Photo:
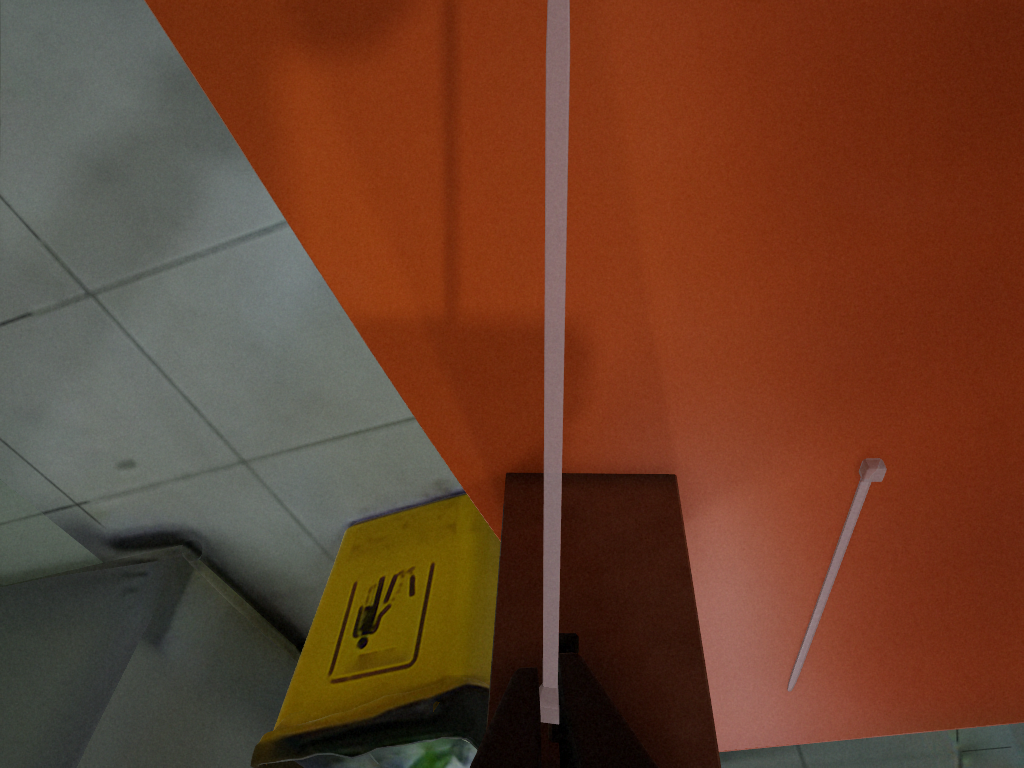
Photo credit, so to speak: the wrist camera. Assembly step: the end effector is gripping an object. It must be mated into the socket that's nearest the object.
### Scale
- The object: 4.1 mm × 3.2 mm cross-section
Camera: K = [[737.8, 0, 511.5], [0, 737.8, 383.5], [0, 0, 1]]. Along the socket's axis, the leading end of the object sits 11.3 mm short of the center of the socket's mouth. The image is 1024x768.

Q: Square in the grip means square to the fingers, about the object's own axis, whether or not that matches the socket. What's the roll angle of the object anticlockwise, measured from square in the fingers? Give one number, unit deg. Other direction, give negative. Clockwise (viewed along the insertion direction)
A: -9
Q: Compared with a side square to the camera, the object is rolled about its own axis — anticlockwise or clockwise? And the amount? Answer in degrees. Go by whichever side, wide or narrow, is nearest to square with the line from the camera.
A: Clockwise, 6°
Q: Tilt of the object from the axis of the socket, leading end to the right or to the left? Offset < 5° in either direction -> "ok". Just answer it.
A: ok
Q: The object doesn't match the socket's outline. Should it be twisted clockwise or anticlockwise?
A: anticlockwise
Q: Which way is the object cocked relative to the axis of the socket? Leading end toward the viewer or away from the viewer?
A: Toward
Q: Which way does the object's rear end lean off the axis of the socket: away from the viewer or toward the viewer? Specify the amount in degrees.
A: Away, 12°
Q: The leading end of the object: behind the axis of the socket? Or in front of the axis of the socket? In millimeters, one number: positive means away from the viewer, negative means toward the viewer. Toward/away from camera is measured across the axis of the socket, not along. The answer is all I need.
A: -3.0
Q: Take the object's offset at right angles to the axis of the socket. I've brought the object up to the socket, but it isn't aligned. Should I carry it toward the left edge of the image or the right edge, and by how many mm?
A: The right edge, 2.3 mm
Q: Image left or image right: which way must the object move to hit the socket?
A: Image right
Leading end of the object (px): [549, 716]
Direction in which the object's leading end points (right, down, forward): [0.02, 0.87, 0.49]
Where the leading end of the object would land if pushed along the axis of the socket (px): [549, 749]
